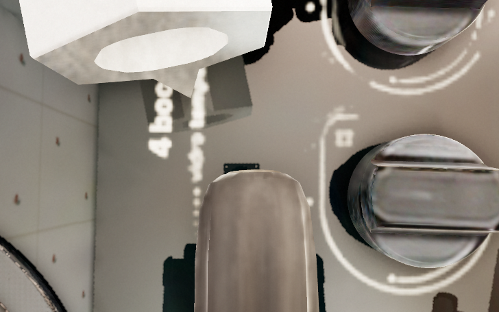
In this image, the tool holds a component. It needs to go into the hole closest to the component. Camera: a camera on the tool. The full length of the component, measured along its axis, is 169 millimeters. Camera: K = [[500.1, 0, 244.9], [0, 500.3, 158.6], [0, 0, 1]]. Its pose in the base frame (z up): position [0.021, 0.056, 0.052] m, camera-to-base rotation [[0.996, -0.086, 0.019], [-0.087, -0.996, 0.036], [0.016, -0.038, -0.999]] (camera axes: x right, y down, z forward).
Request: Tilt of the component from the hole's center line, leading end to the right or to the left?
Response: right
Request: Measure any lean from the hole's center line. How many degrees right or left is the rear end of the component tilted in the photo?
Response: 11° left.
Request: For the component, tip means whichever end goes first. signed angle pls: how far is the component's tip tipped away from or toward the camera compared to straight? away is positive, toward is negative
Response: +7°
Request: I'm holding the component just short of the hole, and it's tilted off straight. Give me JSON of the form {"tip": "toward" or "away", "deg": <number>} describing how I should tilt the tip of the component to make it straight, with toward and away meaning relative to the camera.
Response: {"tip": "toward", "deg": 7}
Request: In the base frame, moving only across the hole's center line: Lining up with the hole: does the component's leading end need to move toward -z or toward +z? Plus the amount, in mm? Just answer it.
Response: +z, 4.6 mm
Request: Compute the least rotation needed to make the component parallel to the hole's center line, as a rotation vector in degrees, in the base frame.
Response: [7, 1, 11]
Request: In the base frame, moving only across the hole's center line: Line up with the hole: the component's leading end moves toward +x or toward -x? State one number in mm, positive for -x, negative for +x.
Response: 13.8
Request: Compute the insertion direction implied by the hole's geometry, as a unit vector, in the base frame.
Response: [-0.12, 0.99, 0.00]
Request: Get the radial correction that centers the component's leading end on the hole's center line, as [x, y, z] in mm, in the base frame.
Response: [-13.8, -1.7, 4.6]
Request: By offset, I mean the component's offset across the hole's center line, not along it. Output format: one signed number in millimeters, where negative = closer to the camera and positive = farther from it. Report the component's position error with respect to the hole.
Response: 4.2
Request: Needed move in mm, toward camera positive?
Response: 4.2 mm
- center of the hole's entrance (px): [163, 52]
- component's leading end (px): [253, 173]
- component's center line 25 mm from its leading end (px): [256, 288]
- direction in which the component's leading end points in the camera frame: [-0.02, -0.99, 0.16]
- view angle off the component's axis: 83°
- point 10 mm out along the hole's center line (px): [172, 97]
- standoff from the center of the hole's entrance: 29.4 mm
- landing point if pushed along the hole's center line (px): [226, 44]
